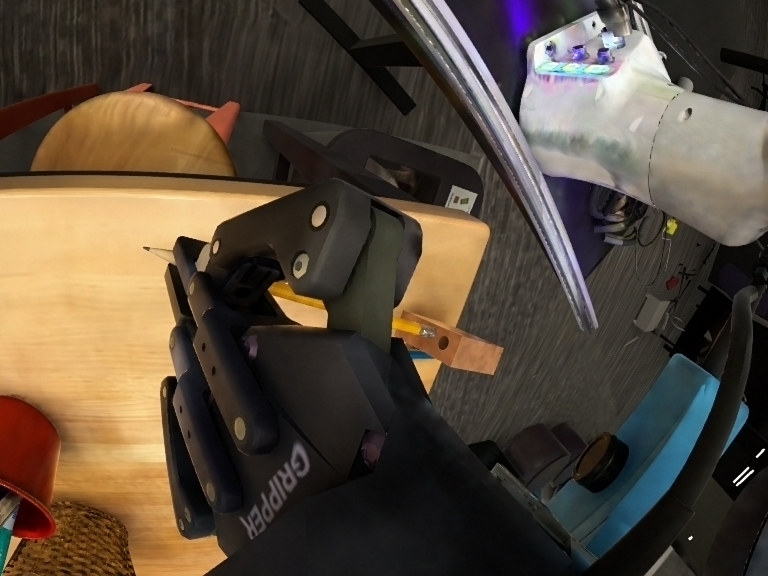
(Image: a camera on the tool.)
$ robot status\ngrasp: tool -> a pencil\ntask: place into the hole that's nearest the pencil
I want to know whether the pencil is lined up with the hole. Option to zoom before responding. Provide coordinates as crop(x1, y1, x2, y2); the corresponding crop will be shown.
crop(360, 290, 460, 390)
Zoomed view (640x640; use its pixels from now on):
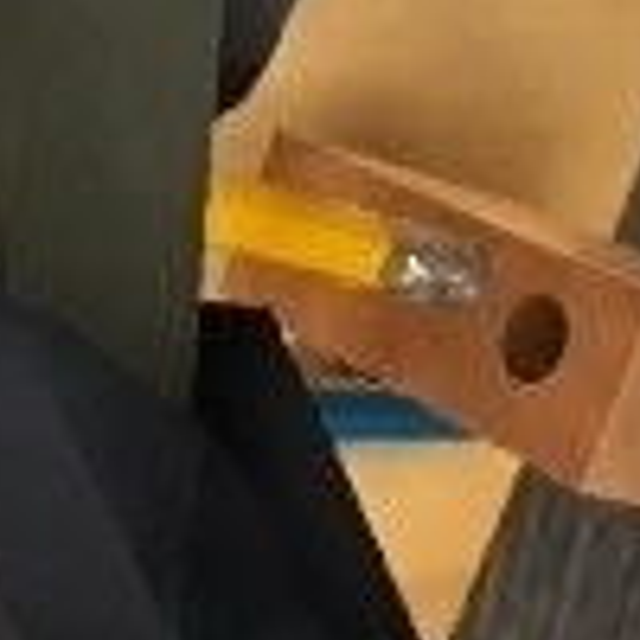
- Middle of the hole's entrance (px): (534, 338)
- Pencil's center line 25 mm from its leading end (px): (290, 229)
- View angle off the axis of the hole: 44.2 degrees
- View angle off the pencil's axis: 41.9 degrees
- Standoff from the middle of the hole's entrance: 1.0 cm
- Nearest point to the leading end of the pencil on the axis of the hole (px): (468, 321)
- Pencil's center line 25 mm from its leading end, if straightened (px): (277, 225)
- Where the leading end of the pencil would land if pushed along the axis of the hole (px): (525, 293)
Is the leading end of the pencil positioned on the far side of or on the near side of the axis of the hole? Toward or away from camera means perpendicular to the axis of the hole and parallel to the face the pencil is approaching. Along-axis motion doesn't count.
Far side
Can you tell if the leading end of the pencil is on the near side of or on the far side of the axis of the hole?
Far side
